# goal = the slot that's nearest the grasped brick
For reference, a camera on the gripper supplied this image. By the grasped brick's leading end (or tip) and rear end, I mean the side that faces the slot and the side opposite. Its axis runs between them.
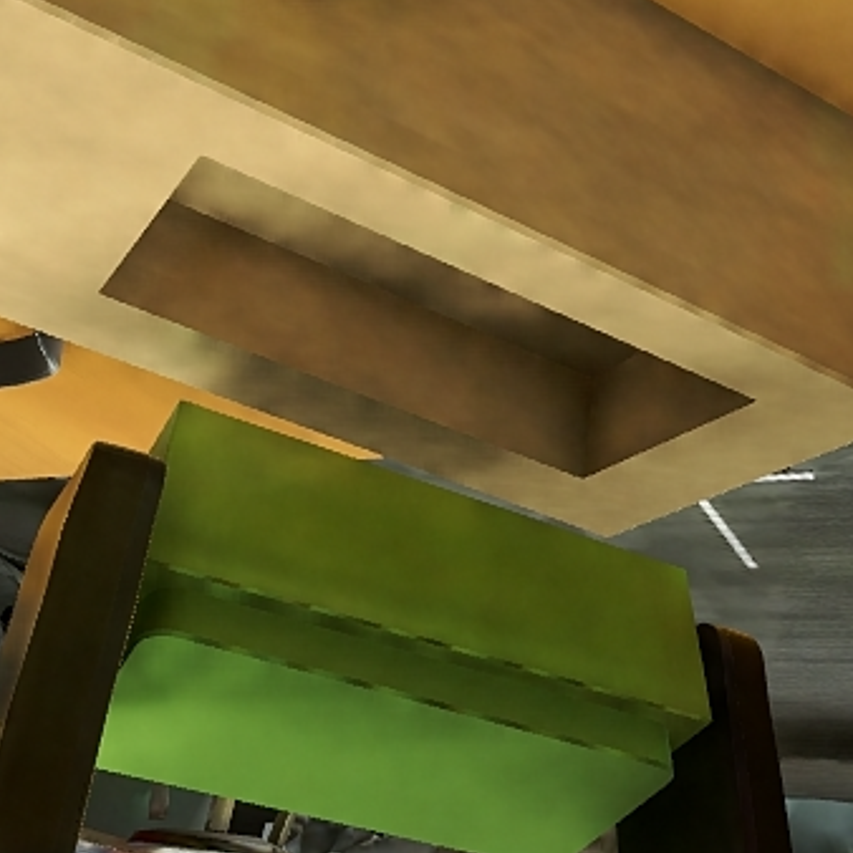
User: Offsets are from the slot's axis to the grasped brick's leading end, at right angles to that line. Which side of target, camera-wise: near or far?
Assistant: Far.
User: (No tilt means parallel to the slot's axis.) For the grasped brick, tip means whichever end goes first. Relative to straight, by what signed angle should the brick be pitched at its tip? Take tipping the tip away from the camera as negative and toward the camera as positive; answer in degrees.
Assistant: +18°
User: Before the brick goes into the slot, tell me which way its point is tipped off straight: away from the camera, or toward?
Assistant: Away
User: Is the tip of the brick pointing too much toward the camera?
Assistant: No
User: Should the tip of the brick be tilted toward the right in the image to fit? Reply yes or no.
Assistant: yes
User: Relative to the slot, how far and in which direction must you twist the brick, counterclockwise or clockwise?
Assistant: Twist it 3° clockwise.
